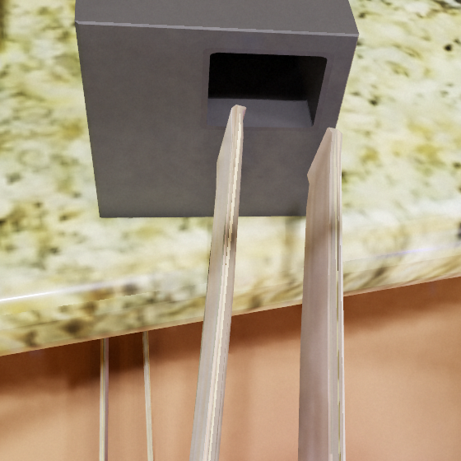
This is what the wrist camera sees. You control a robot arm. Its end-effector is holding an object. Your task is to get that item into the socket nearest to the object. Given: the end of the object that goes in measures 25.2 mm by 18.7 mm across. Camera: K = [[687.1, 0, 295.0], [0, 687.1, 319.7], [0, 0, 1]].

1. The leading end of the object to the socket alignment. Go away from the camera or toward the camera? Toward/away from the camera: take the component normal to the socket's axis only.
away

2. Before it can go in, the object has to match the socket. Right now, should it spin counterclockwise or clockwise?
counterclockwise

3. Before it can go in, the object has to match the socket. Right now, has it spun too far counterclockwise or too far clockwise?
clockwise

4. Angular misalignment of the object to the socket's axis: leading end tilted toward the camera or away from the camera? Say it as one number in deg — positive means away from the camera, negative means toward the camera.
-0.2

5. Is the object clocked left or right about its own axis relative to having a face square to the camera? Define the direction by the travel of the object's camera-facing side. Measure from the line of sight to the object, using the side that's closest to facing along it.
right

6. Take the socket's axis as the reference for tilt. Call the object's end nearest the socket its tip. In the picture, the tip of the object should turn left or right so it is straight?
left

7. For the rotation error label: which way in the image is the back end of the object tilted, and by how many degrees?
Left, 9.7°
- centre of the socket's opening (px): (265, 92)
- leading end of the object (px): (278, 143)
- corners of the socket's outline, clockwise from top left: (210, 52), (327, 56), (312, 127), (206, 126)
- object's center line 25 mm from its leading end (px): (274, 228)
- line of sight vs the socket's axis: 39.0 degrees
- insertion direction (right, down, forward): [-0.14, -0.83, 0.54]
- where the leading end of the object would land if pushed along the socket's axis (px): (266, 78)
